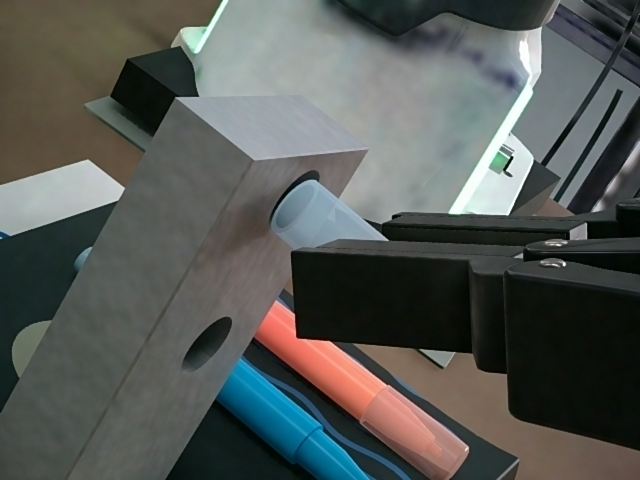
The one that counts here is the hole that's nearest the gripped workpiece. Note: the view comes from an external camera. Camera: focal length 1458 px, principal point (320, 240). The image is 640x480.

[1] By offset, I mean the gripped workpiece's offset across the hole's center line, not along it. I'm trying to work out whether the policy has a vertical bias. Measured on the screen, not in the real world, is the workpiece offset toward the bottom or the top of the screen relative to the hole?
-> Bottom
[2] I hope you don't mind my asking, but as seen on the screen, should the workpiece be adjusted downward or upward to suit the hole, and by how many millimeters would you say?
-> Upward, 0.9 mm
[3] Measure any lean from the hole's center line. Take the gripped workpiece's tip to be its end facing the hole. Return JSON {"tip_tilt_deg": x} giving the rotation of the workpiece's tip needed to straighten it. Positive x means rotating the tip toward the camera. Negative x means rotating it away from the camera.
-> {"tip_tilt_deg": 4}
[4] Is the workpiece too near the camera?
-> Yes
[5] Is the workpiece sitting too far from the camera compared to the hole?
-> No
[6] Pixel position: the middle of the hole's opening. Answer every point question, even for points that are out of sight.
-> (294, 200)
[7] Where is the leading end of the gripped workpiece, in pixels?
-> (295, 206)
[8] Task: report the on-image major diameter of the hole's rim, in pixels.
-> 75 px
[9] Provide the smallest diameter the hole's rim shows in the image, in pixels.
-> 26 px
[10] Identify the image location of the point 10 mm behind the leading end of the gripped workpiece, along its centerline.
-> (325, 232)
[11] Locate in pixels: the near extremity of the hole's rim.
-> (283, 192)
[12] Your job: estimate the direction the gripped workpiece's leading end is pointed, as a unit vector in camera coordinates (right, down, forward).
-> [-0.70, -0.60, 0.38]
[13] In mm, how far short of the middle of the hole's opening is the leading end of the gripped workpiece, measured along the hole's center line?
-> 1.6 mm
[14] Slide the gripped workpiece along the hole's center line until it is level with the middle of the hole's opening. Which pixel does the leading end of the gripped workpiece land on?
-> (290, 202)
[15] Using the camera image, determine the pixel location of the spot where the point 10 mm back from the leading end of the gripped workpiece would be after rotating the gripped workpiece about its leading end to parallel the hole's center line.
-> (327, 232)
